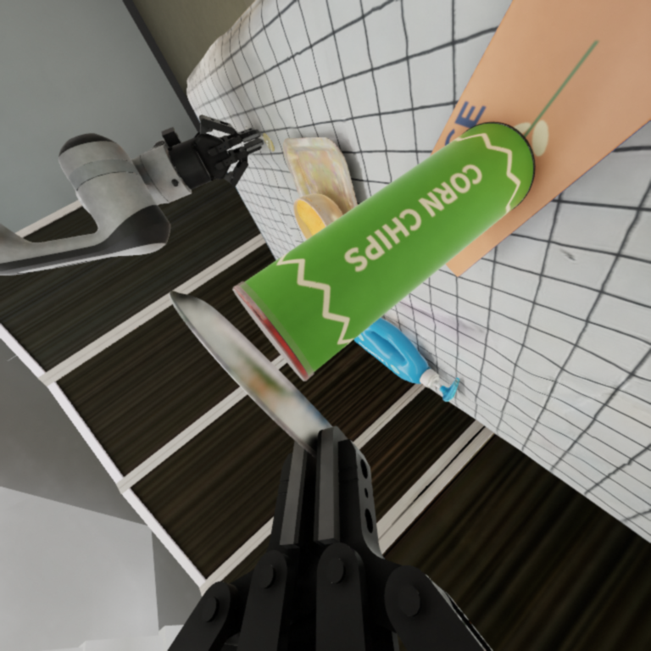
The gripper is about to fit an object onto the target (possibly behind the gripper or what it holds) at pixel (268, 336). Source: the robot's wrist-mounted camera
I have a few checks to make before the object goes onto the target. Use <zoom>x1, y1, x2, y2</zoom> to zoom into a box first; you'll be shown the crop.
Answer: <zoom>170, 190, 450, 470</zoom>
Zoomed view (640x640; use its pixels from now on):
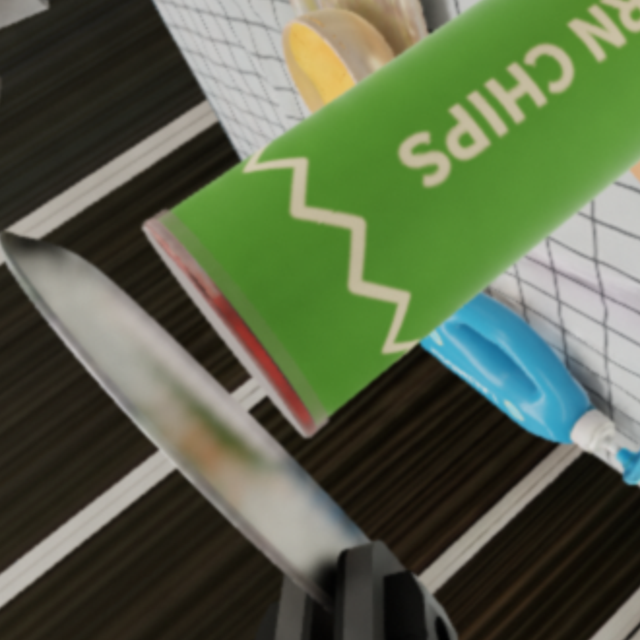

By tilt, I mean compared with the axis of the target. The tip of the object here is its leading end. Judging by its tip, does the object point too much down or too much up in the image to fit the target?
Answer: up

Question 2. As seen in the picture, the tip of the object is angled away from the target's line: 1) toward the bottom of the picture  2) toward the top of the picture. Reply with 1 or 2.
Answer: 2
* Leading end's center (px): (241, 410)
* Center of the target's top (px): (224, 335)
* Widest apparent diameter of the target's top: 273 px
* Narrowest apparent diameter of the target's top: 9 px
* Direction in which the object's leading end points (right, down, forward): [0.69, -0.69, 0.21]
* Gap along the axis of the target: 8.4 mm
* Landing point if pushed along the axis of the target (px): (266, 390)
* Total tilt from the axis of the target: 6.5°
